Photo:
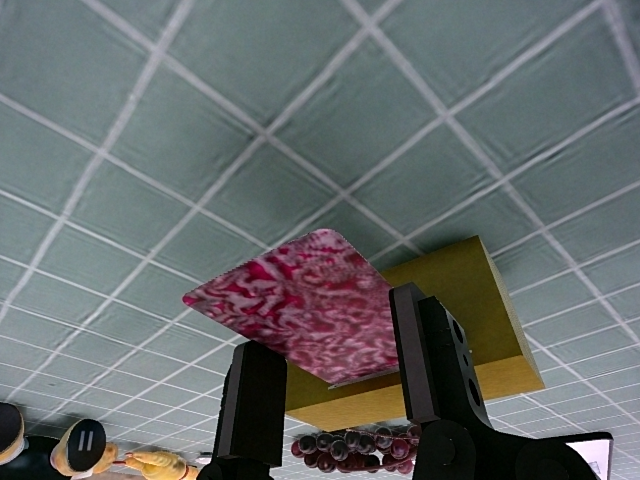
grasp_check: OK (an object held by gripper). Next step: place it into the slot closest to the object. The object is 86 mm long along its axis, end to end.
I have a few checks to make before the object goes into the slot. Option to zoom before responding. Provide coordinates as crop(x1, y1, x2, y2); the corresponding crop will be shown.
crop(190, 140, 520, 470)
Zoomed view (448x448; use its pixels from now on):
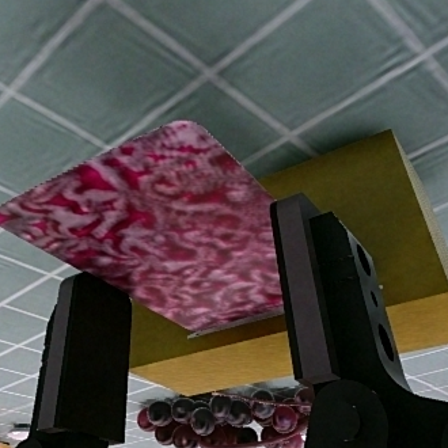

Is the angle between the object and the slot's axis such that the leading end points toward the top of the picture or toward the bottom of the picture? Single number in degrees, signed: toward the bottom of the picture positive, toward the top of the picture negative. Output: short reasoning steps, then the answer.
Leading end at (272, 311)
50 mm back along its center line: (177, 243)
If it were straight, that would be at (179, 242)
The difference has a component of 1.7 px toward the bottom of the picture
At about 4.15 px/mm, that's 1.7 / 4.15 = 0.4 mm
Its tail end leans asin(0.4 / 50) = 0° that way
Answer: 0

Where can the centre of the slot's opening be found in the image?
(275, 310)

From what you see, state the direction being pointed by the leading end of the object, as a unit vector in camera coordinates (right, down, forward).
[0.58, 0.54, 0.61]

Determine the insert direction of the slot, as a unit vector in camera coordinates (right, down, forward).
[0.57, 0.54, 0.61]

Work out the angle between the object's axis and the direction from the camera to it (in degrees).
33 degrees

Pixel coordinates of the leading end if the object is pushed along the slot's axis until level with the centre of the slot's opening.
(274, 312)
